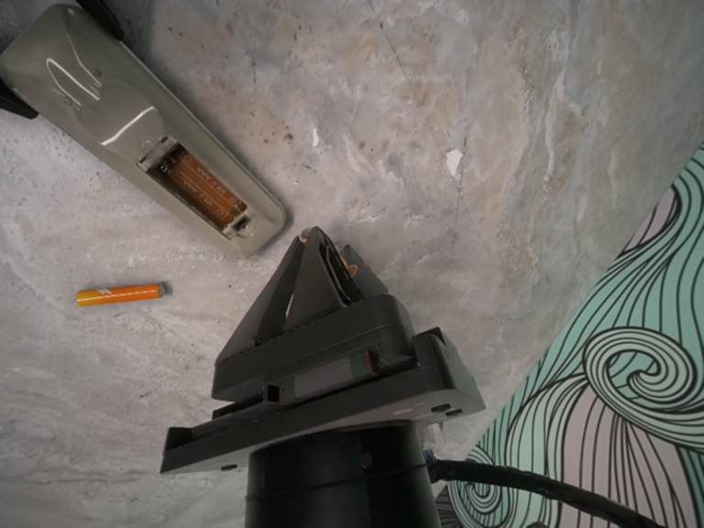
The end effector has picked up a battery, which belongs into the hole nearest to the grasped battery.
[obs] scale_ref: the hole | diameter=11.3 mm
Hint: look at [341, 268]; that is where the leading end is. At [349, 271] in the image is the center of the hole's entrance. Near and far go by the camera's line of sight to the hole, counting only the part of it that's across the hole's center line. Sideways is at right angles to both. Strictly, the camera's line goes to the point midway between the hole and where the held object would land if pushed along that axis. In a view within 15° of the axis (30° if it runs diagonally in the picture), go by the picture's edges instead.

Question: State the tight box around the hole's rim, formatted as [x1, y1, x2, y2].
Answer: [343, 265, 356, 278]
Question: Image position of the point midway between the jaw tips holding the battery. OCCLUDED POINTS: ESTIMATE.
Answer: [311, 239]
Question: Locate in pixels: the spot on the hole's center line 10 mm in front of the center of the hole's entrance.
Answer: [341, 263]
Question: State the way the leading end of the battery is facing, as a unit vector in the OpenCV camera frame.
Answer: [0.43, 0.46, 0.78]
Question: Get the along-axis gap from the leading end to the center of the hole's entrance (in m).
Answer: 0.007
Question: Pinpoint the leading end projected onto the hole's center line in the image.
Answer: [343, 265]
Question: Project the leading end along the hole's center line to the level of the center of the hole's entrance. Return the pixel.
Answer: [347, 274]
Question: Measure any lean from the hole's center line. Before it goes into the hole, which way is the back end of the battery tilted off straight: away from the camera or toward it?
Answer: The back end is tilted 18° toward the camera.
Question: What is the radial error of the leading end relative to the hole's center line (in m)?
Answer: 0.002
